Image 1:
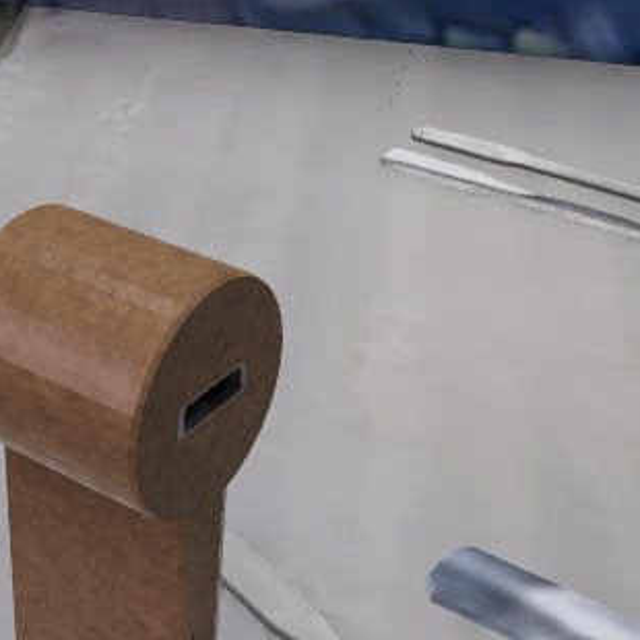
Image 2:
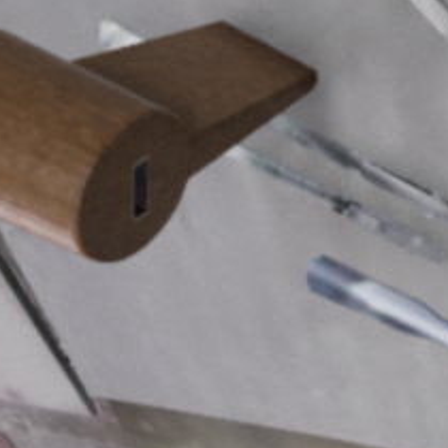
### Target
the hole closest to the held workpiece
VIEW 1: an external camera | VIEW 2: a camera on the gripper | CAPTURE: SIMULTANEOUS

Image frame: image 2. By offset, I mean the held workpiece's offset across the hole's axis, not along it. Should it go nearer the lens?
Yes
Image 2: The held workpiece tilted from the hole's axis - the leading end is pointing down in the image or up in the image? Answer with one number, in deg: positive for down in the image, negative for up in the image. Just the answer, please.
0
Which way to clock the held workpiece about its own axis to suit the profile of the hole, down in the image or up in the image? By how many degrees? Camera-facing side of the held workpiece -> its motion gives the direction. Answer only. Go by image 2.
Down, 3°
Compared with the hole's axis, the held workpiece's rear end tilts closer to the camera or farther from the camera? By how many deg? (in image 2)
0°
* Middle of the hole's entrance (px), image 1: (213, 399)
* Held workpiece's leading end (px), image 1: (438, 565)
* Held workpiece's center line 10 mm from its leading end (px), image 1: (552, 618)
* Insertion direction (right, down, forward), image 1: [-0.76, -0.26, 0.59]
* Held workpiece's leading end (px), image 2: (308, 270)
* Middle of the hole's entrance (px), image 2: (141, 189)
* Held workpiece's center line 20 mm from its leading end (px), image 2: (418, 321)
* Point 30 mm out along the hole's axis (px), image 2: (329, 278)
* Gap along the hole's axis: 25 mm
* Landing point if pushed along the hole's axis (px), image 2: (157, 199)
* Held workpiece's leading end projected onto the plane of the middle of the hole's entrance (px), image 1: (188, 451)
